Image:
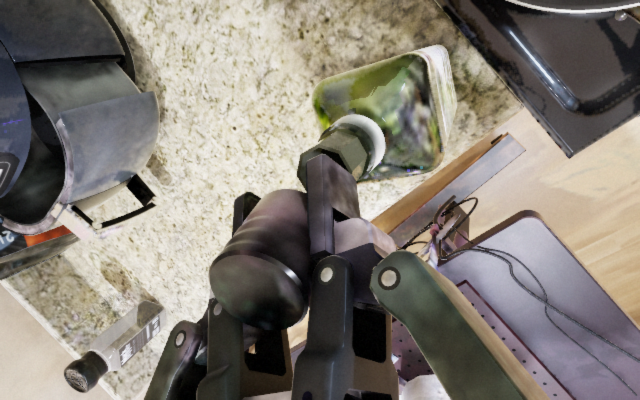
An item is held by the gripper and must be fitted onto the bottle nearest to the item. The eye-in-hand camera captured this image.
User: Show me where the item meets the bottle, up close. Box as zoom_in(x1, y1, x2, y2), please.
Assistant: zoom_in(200, 70, 470, 340)
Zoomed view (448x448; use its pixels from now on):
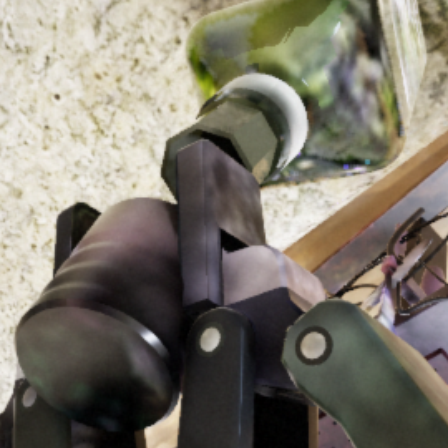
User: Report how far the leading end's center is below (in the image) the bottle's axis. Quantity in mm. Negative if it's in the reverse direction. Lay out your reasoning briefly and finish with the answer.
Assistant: Leading end at (157, 259), bottle at (205, 171)
Gap along the axis ≈ 33.8 mm
Pushed straight on, it lands at (209, 203)
Its miss has a component of 31.7 px toward the bottom of the picture
Scale that way ≈ 3.62 px/mm
Offset = 31.7 / 3.62 = 8.8 mm
Answer: +8.8
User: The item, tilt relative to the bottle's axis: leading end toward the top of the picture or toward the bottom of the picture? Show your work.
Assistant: Leading end at (157, 259)
30 mm back along its center line: (103, 355)
If it were straight, that would be at (87, 333)
The difference has a component of 20.9 px toward the bottom of the picture
At about 4.77 px/mm, that's 20.9 / 4.77 = 4.4 mm
Its back end leans asin(4.4 / 30) = 8° that way, so its leading end points toward the top of the picture
Answer: Up
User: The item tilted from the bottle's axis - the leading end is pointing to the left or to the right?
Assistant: Left
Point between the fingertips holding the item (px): (156, 195)
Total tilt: 10 degrees
